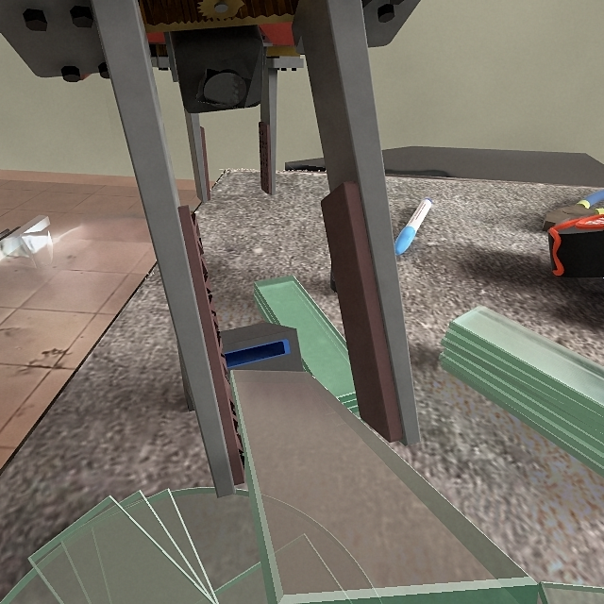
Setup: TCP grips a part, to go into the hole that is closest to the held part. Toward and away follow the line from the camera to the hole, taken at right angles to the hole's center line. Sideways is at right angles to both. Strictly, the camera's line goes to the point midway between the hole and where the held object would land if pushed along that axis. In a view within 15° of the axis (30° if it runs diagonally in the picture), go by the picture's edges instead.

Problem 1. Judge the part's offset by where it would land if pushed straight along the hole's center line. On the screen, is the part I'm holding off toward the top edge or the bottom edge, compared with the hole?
bottom

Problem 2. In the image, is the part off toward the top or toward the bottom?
Bottom

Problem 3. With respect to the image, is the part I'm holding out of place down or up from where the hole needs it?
down

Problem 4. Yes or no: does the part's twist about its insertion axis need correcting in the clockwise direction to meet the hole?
No

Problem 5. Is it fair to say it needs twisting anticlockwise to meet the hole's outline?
Yes

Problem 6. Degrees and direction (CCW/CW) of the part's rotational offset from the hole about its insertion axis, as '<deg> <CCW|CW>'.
14 CW

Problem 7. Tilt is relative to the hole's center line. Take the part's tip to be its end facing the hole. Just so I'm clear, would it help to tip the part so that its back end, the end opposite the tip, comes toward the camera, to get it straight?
No

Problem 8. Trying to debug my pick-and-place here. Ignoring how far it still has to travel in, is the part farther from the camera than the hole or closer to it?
Farther

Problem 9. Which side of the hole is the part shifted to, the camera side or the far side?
The far side, 5.0 mm.

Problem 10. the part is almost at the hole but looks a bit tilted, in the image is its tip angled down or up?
its tip is angled up.

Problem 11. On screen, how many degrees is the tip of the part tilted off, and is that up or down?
6°, up

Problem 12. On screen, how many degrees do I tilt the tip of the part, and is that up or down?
6°, down

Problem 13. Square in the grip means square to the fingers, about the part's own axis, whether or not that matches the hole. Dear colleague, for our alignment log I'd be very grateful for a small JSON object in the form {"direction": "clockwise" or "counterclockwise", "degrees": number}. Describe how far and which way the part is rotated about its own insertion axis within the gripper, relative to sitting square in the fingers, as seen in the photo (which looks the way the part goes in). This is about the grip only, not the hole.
{"direction": "clockwise", "degrees": 15}

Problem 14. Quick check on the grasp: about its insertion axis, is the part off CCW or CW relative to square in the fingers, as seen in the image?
CW
